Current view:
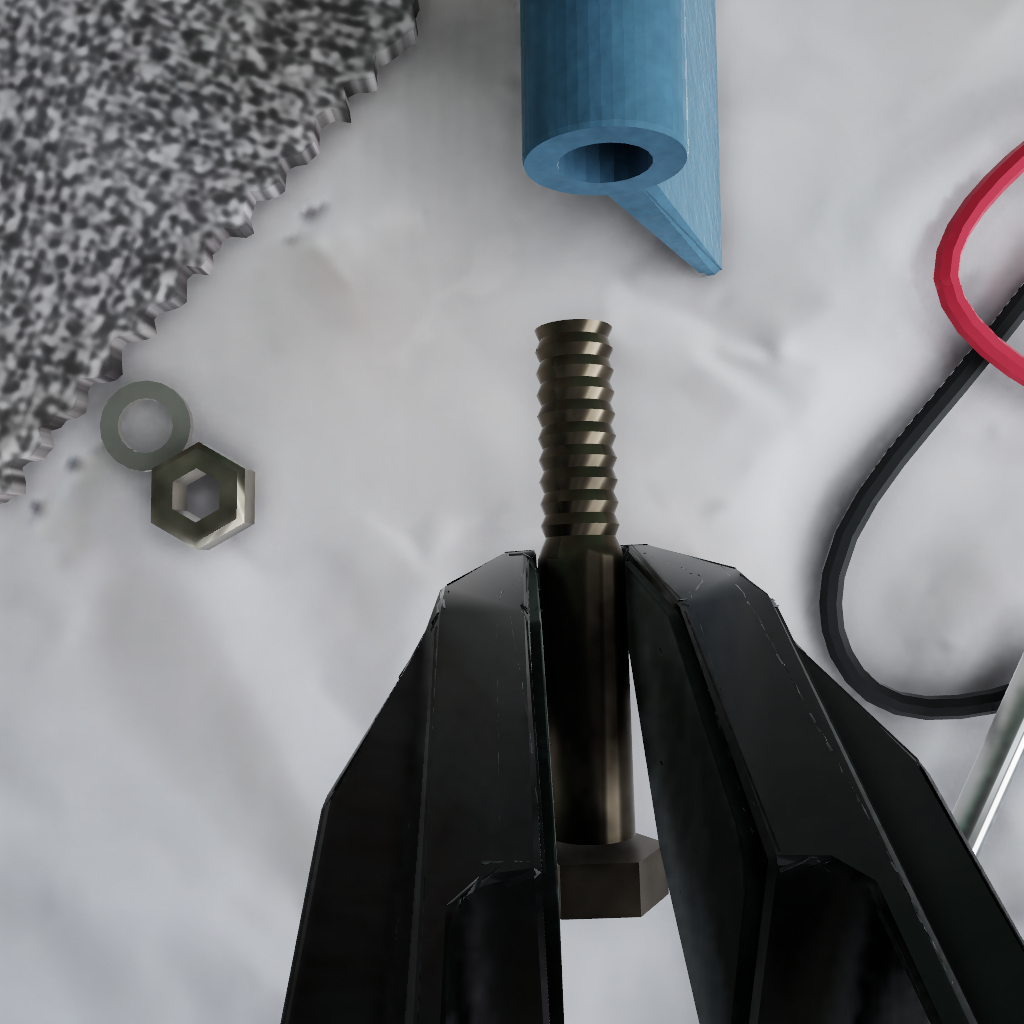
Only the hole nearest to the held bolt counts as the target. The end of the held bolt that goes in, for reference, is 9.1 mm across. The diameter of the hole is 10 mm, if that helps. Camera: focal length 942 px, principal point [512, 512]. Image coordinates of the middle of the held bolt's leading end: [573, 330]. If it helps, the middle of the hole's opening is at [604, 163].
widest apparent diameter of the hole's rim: 96 px
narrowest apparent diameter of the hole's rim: 40 px
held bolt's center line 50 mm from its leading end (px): [590, 805]
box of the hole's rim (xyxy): [557, 142, 652, 182]
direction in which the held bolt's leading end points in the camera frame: [-0.03, -1.00, 0.08]
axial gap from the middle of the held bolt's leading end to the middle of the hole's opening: 17 mm
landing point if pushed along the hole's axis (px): [570, 175]
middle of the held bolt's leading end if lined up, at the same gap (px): [608, 322]
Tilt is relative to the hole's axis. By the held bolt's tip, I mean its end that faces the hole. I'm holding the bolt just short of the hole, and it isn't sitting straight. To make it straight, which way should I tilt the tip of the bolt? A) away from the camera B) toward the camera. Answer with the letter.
B
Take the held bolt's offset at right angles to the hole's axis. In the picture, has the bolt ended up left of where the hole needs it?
Yes
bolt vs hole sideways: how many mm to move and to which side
4 mm, right
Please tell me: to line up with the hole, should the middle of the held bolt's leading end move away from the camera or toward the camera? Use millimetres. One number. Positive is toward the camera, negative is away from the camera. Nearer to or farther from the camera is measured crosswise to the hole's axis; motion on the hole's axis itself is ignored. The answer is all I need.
3
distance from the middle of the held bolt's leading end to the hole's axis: 5 mm
